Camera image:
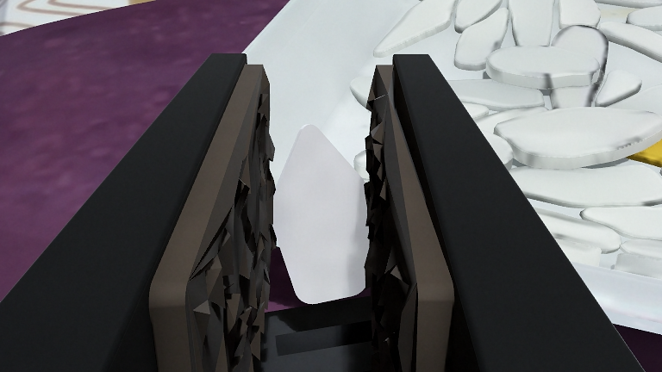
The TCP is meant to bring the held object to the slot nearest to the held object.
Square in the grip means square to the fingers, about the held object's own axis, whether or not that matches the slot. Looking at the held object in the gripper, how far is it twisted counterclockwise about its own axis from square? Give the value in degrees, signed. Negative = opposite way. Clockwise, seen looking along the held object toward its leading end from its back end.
+7.6
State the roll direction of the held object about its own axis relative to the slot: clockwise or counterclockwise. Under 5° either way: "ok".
ok
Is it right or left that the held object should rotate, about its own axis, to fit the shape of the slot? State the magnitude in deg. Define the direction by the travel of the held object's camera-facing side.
left, 1.3°
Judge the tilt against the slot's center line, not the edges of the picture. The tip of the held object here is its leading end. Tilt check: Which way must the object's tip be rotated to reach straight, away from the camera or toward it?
The tip must be rotated 6.4° away from the camera.
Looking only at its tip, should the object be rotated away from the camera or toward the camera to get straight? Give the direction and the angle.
Away from the camera, 6.4°
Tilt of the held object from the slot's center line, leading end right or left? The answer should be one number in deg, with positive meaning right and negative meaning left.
-0.5
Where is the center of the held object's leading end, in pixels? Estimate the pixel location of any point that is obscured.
x=331, y=297
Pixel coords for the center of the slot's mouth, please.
x=332, y=336
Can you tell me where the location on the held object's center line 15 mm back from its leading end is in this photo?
x=316, y=176
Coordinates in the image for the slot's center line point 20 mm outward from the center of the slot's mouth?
x=312, y=179
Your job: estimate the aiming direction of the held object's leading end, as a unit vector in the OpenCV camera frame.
[0.12, 0.99, 0.10]
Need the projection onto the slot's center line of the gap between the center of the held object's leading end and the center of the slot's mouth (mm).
5.0 mm
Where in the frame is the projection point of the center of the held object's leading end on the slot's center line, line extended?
x=327, y=298
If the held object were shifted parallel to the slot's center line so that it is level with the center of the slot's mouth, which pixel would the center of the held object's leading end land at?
x=335, y=334
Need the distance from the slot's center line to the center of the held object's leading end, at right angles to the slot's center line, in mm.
0.6 mm
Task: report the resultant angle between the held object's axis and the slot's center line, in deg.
6.5°
